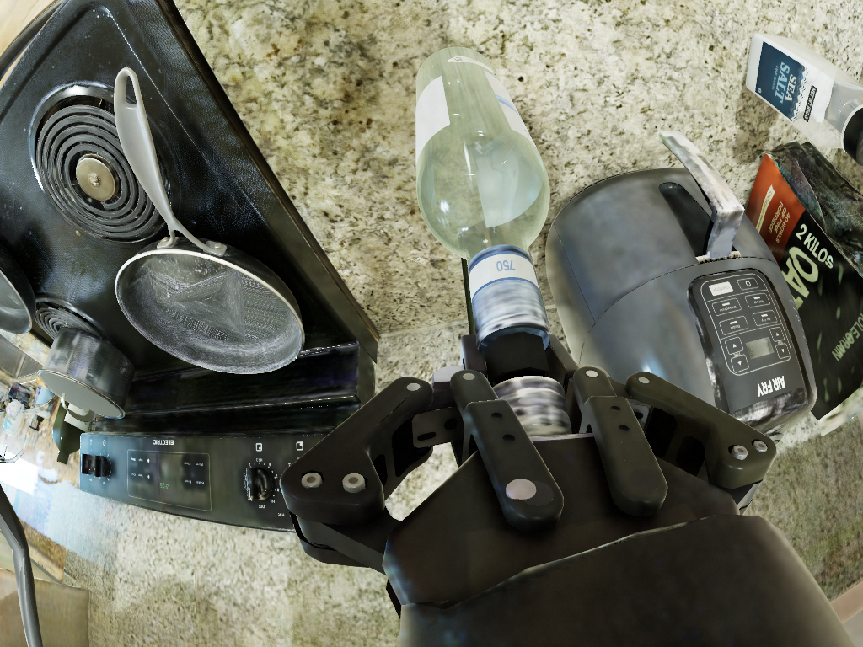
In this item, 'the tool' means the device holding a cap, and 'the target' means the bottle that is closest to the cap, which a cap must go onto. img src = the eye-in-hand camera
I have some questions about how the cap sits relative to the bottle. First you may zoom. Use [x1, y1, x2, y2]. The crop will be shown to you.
[450, 340, 600, 490]
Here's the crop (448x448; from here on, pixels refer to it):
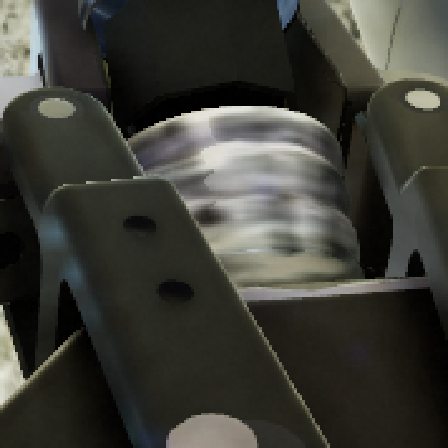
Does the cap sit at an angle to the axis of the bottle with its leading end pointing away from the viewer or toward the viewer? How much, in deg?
Away, 6.1°
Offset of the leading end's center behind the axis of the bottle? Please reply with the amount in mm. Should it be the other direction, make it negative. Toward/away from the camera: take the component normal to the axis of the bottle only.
-1.7
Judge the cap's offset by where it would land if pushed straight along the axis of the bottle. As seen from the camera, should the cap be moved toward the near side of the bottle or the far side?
far
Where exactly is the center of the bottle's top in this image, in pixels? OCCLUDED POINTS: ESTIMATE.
(210, 125)
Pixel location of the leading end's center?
(221, 168)
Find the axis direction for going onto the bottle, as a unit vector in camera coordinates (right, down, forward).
[-0.03, -0.82, 0.57]
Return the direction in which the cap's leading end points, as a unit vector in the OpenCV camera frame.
[0.02, -0.77, 0.64]
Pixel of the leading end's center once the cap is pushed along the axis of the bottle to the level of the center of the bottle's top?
(213, 119)
